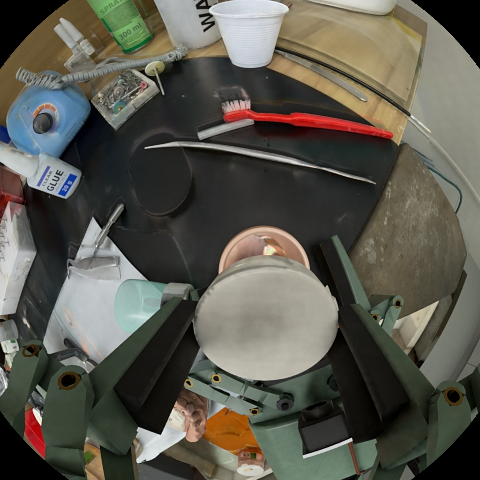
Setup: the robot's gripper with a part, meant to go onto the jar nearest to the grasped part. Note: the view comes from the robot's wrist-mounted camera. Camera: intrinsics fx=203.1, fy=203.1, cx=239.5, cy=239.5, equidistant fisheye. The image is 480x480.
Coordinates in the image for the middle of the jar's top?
[264, 273]
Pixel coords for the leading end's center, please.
[265, 312]
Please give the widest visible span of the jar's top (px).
92 px
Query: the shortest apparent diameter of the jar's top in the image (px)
90 px
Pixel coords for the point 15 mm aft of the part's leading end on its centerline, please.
[265, 332]
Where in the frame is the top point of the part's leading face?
[266, 254]
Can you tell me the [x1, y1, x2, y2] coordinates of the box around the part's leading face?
[206, 254, 325, 355]
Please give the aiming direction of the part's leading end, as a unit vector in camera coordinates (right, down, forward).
[0.11, -0.22, 0.97]
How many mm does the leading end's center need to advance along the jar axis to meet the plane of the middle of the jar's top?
Hard to tell when looking along the axis: probably 7 to 19 mm. A look from the side would help.
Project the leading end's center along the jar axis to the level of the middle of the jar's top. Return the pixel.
[265, 305]
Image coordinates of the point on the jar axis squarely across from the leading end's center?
[265, 275]
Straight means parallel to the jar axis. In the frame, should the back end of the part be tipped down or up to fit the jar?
up
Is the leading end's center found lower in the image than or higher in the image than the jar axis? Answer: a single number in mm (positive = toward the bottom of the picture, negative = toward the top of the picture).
+17.4
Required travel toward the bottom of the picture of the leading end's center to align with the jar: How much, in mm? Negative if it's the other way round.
-17.4
